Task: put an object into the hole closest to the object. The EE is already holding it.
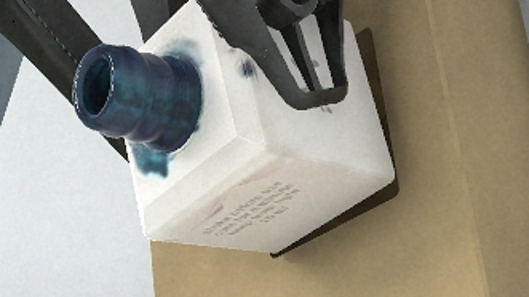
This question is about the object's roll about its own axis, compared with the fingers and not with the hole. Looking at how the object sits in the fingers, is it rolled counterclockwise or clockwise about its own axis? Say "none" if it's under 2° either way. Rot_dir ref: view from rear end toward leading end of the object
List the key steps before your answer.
Across its leading end, its midline runs from (293,67) to (334,220)
Square in the fingers, that would run from (299,63) to (328,223)
So it's rolled about 6° counterclockwise
=> Counterclockwise
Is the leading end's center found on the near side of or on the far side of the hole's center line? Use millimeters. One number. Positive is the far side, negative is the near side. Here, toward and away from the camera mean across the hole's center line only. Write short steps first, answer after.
Leading end at (313,141), hole at (318,146)
Gap along the axis ≈ 1.6 mm
Pushed straight in, it lands at (320,144)
Its miss has a component of 0.8 px to the near side
Scale that way ≈ 3.82 px/mm
Offset = 0.8 / 3.82 = 0.2 mm
=> -0.2
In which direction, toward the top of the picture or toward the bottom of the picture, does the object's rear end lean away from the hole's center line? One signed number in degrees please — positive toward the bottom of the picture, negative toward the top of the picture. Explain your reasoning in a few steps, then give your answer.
Leading end at (313,141)
30 mm back along its center line: (164,103)
If it were straight, that would be at (160,90)
The difference has a component of 11.7 px toward the bottom of the picture
At about 7.05 px/mm, that's 11.7 / 7.05 = 1.7 mm
Its rear end leans asin(1.7 / 30) = 3° that way, so its leading end points toward the top of the picture
=> +3
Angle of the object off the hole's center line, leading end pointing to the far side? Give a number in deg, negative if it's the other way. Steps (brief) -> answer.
If it were straight, the object would be seen about 50° from end-on
It's seen about 46° from end-on
Its rear end leans 50 - 46 = 4° to the near side, so its leading end points to the far side
=> +4
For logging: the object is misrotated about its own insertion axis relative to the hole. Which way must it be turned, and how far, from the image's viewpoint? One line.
clockwise 4 degrees
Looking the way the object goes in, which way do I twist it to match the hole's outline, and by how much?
Clockwise, 4°
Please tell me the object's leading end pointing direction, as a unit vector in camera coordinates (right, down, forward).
[0.64, 0.05, 0.77]
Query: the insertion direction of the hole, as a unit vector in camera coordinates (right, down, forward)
[0.67, 0.12, 0.73]
